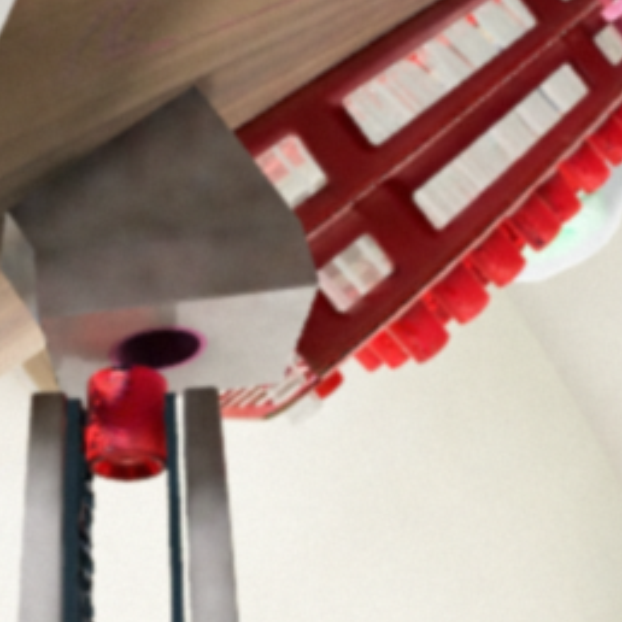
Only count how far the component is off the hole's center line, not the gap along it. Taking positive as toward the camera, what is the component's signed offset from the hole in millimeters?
+3.0 mm
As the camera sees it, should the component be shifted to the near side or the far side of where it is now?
the far side
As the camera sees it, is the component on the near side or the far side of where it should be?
the near side
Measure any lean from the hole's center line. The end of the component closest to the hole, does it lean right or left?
It leans right.
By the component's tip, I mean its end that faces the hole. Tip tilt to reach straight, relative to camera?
5° toward the camera.
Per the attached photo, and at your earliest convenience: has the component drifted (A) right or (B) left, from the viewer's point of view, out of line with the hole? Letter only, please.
B
